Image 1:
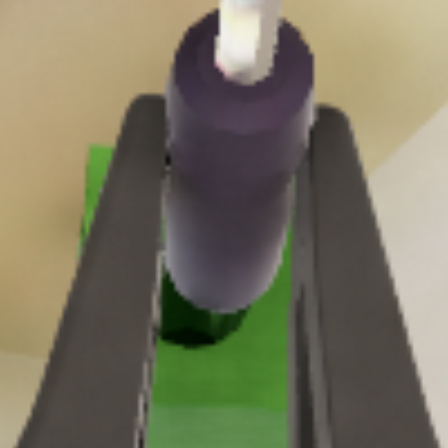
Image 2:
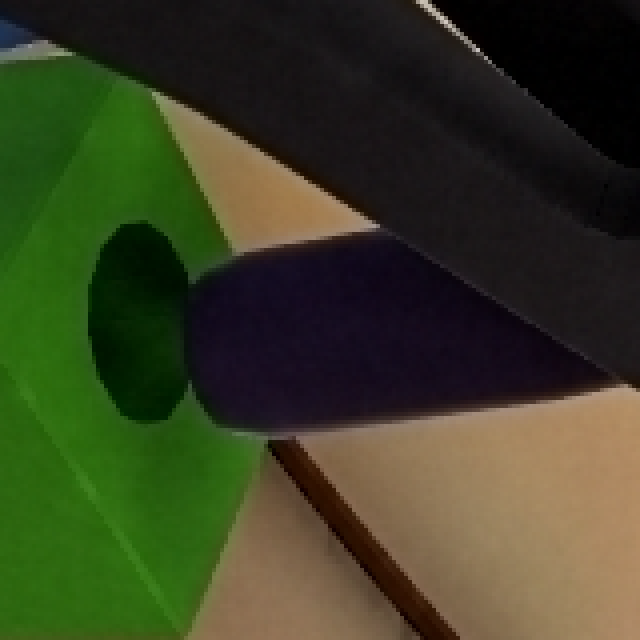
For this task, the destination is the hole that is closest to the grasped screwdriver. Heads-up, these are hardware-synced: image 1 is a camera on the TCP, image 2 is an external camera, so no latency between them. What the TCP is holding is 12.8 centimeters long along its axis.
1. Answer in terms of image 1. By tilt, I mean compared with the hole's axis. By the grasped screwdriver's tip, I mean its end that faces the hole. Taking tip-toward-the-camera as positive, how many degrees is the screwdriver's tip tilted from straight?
-5 degrees
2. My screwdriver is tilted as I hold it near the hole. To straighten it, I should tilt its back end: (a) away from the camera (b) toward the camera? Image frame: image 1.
a
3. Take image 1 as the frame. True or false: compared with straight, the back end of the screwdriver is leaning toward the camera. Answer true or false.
true
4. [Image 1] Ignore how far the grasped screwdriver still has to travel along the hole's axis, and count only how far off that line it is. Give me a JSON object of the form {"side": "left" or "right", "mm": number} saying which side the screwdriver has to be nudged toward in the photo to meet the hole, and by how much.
{"side": "left", "mm": 3}
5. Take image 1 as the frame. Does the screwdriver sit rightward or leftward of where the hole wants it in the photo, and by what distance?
Rightward, 3 mm
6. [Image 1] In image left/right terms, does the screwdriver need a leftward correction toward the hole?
Yes
